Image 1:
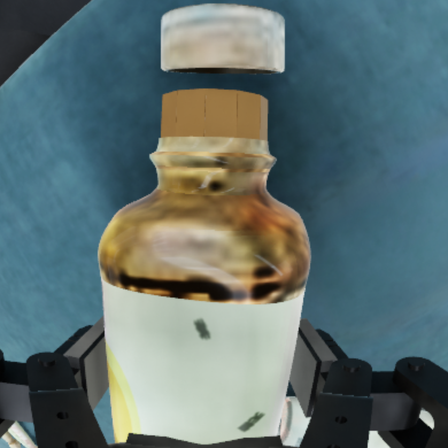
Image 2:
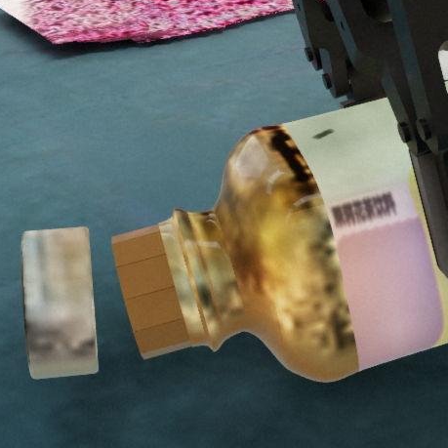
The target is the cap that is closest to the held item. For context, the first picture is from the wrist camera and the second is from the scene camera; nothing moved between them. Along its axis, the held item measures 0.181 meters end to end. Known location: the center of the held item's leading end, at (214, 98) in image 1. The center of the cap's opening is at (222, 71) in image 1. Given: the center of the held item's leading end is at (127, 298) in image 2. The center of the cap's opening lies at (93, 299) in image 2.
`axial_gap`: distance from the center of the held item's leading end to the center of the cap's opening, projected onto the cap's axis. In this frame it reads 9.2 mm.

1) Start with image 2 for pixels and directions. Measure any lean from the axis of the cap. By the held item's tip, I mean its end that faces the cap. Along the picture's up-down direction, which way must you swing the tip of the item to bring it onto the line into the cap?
Upward
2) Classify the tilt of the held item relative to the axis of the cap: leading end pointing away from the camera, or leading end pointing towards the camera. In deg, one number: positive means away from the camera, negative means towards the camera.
+5
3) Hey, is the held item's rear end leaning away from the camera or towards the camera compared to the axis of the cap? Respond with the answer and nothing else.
towards
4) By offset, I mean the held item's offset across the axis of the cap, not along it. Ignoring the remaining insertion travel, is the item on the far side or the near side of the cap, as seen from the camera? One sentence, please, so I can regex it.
It is on the near side.
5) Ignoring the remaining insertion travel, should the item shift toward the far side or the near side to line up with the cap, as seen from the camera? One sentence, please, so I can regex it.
It should shift toward the far side.
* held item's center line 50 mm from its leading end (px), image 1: (209, 249)
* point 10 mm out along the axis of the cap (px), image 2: (129, 296)
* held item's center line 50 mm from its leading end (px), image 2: (300, 249)
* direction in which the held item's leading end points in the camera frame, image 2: [-0.96, 0.27, -0.08]
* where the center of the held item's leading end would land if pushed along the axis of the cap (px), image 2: (93, 301)
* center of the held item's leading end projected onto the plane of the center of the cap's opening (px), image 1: (214, 70)
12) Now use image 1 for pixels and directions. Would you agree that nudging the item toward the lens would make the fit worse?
Yes
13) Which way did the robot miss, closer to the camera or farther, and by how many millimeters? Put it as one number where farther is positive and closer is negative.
-0.6 mm
